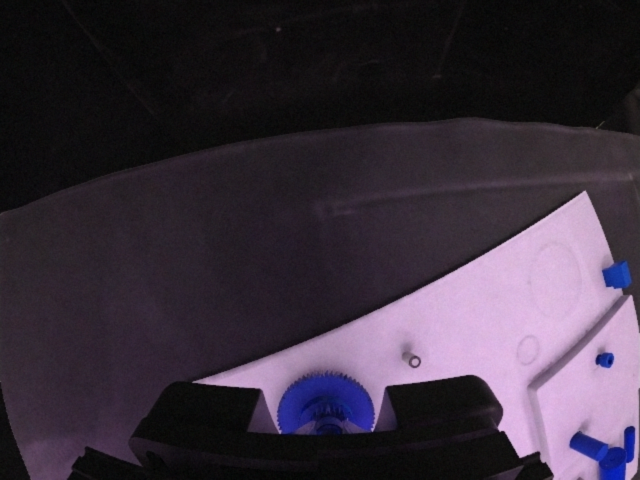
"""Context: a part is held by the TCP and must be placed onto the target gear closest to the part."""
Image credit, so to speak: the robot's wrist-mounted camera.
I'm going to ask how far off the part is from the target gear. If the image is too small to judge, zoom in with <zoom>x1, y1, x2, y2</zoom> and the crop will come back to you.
<zoom>270, 350, 390, 470</zoom>
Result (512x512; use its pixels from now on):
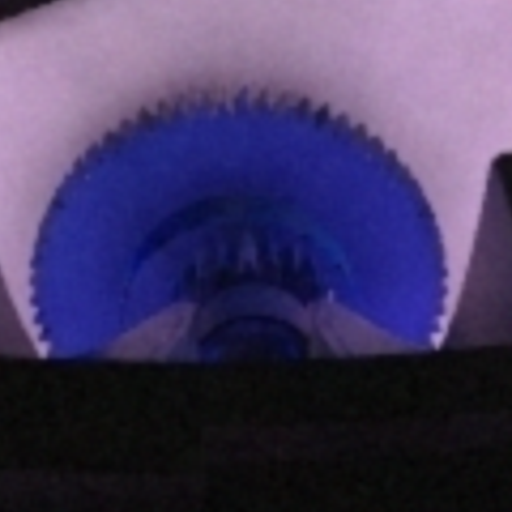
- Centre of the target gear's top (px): (238, 323)
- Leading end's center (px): (251, 302)
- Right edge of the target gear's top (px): (358, 319)
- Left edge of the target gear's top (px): (118, 322)
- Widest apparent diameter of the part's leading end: 160 px
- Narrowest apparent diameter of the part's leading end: 136 px
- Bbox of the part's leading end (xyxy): [171, 233, 331, 369]
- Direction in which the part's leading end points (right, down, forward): [0.01, 0.18, 0.98]
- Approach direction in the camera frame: [0.02, 0.20, 0.98]
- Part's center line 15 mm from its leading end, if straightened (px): (252, 347)
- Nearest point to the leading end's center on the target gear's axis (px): (238, 327)
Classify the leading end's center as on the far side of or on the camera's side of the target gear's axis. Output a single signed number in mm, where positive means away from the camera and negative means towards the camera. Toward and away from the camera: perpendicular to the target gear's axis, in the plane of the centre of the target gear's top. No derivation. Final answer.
-3.9
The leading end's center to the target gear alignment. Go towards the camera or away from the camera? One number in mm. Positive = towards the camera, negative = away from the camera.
-3.9
